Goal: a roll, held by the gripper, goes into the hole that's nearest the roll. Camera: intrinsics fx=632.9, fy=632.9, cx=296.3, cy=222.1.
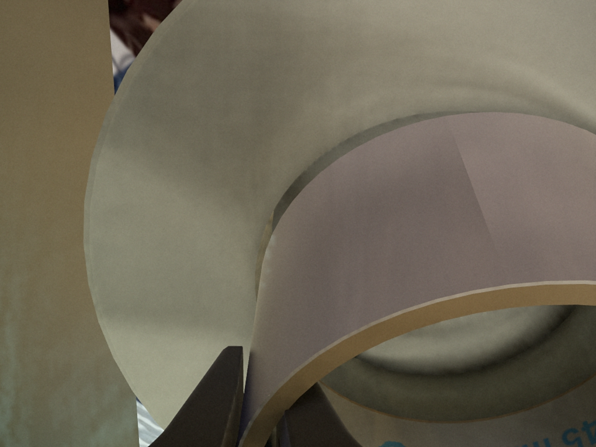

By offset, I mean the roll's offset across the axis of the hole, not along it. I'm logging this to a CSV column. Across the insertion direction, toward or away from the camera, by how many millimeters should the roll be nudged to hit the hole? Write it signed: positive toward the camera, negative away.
-4.8
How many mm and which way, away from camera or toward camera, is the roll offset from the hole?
4.8 mm toward the camera.
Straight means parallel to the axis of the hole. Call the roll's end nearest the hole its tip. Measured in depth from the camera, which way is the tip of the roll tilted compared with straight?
Toward the camera
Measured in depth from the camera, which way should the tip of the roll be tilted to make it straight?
Away from the camera
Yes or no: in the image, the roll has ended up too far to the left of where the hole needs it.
No
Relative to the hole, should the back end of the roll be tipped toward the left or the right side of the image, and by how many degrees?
Toward the left side, 2 degrees
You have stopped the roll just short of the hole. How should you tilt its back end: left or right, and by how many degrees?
Left, 2°
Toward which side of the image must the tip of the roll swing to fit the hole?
Right
